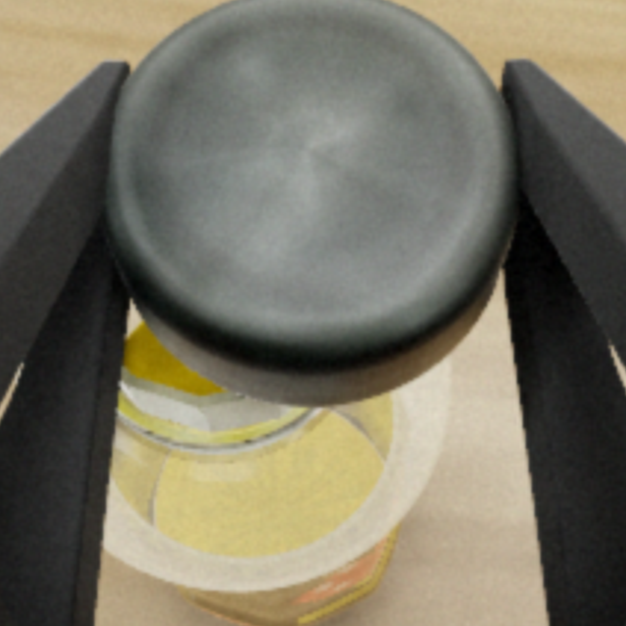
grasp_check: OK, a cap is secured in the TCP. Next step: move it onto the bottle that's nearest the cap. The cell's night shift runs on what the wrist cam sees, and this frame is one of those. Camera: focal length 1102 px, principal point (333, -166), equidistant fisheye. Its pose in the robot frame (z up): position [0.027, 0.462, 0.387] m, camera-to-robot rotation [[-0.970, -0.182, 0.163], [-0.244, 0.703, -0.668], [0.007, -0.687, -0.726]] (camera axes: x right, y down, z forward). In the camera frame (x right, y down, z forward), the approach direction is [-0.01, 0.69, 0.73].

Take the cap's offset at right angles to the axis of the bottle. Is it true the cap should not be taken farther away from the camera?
No
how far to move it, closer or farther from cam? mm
farther, 3.6 mm
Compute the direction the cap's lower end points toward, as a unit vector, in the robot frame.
[0.00, -0.01, -1.00]
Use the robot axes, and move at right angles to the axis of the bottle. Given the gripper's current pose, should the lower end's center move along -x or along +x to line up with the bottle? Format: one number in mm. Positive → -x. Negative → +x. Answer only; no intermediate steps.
-12.8
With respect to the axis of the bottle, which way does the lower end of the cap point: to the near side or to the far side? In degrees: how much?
Far side, 1 deg
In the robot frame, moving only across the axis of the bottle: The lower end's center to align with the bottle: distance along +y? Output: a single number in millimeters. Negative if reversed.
1.7
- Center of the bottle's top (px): (208, 269)
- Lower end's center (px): (310, 222)
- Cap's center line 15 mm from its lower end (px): (308, 162)
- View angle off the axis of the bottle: 22 deg
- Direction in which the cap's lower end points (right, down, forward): [0.00, 0.68, 0.73]
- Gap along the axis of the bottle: 19.1 mm
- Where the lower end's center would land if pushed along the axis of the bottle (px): (312, 282)
